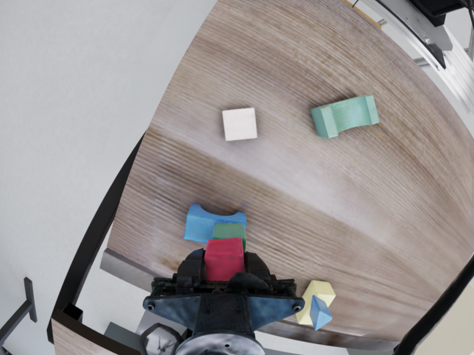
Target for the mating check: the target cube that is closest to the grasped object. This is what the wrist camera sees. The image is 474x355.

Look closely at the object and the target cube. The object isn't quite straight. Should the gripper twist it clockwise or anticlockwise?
clockwise

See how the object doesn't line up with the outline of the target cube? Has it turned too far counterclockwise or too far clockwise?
counterclockwise

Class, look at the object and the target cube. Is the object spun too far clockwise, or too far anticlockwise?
anticlockwise

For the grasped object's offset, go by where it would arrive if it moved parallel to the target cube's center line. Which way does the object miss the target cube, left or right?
left

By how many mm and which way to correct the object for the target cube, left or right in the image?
2 mm right

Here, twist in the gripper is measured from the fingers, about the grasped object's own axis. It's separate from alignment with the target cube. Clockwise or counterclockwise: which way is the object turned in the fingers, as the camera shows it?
counterclockwise

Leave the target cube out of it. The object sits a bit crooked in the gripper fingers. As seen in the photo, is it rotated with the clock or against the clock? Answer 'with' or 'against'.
against

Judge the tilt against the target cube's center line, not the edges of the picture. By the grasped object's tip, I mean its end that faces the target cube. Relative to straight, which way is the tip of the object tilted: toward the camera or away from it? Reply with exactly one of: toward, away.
away

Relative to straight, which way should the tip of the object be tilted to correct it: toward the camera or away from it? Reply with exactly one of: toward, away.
toward
